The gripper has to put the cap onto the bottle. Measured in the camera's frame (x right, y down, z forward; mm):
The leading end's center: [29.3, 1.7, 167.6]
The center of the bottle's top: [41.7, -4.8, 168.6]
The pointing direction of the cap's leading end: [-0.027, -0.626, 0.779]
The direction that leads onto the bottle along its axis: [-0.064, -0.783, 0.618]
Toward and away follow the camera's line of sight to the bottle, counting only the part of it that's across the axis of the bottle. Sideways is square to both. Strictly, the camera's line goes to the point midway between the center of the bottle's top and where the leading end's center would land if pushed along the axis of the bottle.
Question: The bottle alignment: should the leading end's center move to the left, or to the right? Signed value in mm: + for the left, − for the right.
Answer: -13.2
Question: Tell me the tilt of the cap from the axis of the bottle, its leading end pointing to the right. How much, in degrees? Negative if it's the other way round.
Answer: -2
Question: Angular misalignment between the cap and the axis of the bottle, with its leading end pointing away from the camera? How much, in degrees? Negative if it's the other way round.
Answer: 13
